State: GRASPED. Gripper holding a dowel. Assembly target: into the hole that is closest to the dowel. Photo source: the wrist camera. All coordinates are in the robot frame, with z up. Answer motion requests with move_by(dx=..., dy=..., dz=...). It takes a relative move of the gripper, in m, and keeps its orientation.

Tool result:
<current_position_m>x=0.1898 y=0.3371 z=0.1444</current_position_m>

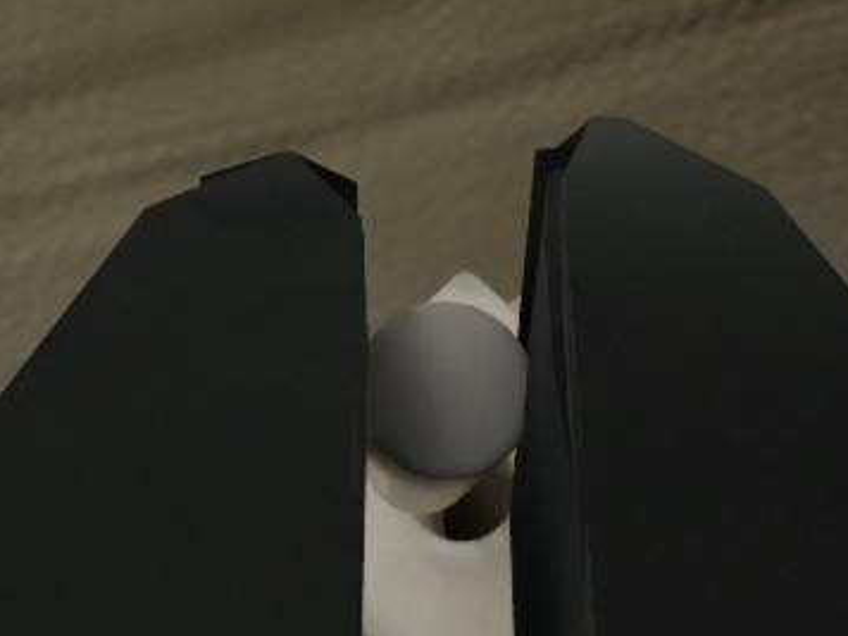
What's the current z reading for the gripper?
0.1444 m
